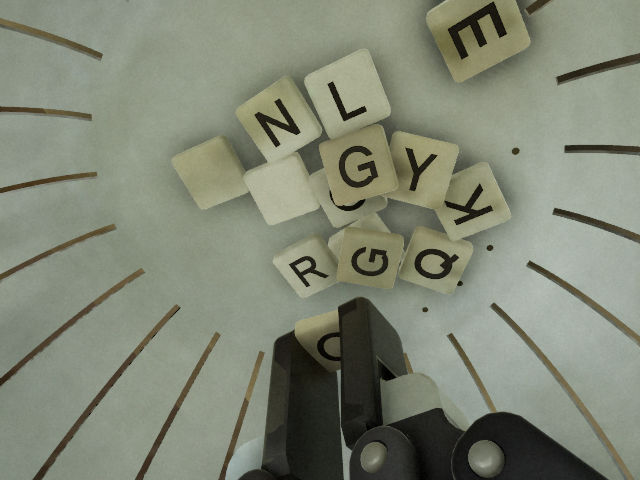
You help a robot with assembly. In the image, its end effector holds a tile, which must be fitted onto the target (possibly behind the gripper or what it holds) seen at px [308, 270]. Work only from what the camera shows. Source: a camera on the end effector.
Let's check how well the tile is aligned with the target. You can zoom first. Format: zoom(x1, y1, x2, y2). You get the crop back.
zoom(220, 160, 490, 430)
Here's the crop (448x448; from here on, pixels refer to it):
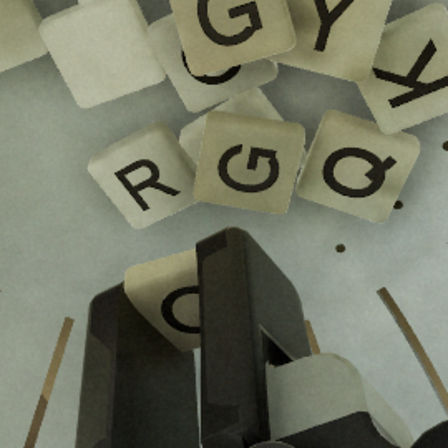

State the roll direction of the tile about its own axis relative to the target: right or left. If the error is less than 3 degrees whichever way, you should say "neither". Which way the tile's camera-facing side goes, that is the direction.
Right

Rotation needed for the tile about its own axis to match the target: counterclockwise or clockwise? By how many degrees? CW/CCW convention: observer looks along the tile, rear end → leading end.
12 degrees counterclockwise

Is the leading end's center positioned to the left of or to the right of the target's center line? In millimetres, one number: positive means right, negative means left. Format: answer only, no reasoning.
+12.5

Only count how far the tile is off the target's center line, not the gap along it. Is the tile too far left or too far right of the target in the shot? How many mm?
Right, 12.5 mm

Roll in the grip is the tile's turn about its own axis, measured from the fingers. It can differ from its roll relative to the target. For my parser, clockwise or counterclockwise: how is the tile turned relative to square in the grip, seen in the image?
clockwise

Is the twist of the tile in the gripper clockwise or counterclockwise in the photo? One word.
clockwise

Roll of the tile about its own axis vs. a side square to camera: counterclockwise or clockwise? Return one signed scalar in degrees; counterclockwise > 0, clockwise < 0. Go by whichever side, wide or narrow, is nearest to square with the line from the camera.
+19

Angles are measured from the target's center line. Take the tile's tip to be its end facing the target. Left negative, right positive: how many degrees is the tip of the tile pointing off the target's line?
-7°

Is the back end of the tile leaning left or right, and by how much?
Right, 7°

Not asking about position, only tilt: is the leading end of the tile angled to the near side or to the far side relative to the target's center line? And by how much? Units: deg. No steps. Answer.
5 degrees to the near side

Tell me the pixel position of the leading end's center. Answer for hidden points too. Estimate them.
(195, 289)

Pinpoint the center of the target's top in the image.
(147, 183)

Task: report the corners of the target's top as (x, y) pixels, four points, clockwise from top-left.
(83, 167), (159, 127), (211, 198), (135, 233)

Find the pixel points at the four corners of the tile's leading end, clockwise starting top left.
(121, 267), (230, 236), (265, 311), (164, 337)

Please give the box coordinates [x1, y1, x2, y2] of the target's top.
[83, 127, 211, 233]

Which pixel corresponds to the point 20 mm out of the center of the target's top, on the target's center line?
(131, 243)

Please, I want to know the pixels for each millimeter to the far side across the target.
4.1

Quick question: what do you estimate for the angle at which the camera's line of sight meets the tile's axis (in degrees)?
47

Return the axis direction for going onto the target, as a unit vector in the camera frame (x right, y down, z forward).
[0.12, -0.49, 0.87]

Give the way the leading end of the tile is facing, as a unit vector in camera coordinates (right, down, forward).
[0.00, -0.57, 0.82]

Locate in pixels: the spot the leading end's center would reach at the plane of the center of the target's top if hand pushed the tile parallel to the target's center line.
(207, 193)

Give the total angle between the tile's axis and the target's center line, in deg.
9
